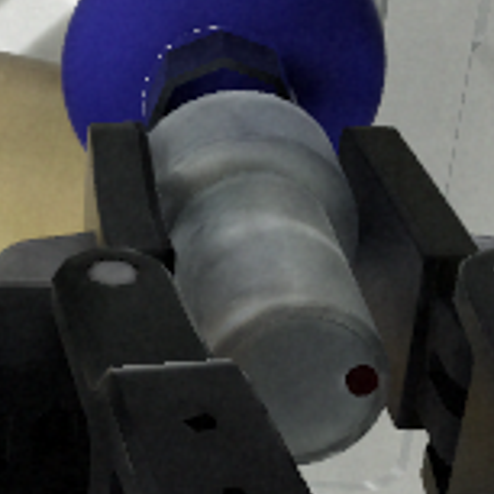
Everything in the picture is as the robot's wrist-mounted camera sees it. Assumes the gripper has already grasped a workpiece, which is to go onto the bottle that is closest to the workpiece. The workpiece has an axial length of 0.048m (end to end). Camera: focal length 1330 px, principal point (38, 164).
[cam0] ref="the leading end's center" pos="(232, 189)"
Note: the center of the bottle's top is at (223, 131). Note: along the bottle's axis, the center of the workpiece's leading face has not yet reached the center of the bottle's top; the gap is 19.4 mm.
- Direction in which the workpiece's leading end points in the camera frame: [-0.04, -0.39, 0.92]
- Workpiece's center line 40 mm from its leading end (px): (297, 347)
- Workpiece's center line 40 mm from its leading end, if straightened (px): (249, 355)
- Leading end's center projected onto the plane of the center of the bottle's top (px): (226, 131)
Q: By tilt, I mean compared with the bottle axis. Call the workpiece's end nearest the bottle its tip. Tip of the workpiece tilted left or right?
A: Left
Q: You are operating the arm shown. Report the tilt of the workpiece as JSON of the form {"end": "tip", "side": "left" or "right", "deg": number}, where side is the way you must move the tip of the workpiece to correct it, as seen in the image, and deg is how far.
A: {"end": "tip", "side": "right", "deg": 7}
